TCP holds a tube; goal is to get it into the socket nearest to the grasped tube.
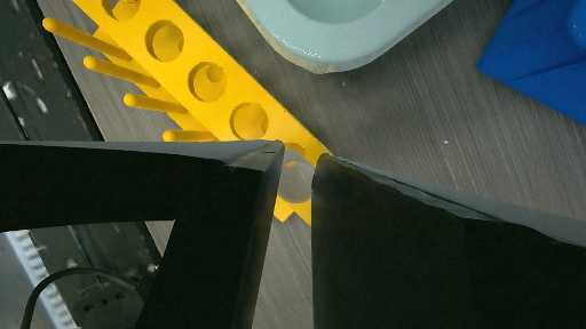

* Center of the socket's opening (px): (290, 161)
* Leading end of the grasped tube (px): (289, 158)
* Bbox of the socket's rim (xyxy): [271, 142, 309, 180]
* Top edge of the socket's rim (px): (290, 142)
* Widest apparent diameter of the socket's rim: 39 px
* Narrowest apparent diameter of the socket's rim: 38 px
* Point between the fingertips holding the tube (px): (302, 140)
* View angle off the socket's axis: 7°
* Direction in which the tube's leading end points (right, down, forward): [-0.04, -0.10, 0.99]
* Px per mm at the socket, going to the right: 1.8

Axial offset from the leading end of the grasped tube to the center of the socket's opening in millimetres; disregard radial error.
Hard to tell when looking along the axis: about 0 to 8 mm. A look from the side would help.
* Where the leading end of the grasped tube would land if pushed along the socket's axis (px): (289, 158)

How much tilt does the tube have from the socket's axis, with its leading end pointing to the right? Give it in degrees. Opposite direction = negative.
-5

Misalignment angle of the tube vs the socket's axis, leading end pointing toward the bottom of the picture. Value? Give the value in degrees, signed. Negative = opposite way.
1

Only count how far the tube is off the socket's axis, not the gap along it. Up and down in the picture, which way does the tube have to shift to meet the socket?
Down

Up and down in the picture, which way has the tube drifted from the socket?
Up
